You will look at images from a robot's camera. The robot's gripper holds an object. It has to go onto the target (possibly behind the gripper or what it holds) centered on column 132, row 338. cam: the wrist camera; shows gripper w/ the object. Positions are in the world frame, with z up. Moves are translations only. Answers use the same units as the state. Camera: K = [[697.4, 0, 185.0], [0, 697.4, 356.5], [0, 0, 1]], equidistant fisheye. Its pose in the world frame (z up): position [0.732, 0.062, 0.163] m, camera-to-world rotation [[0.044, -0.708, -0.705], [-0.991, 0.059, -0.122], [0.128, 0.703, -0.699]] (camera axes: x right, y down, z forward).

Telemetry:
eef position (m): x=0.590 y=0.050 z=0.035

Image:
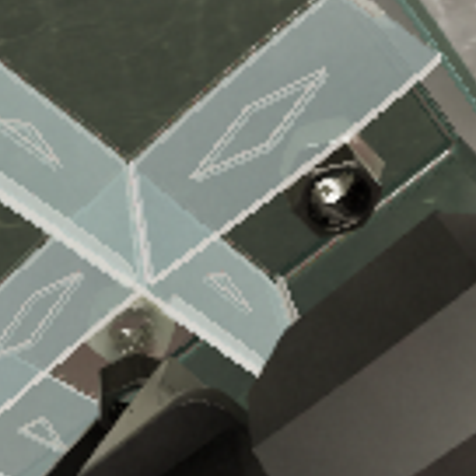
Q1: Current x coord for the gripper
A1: 0.590 m
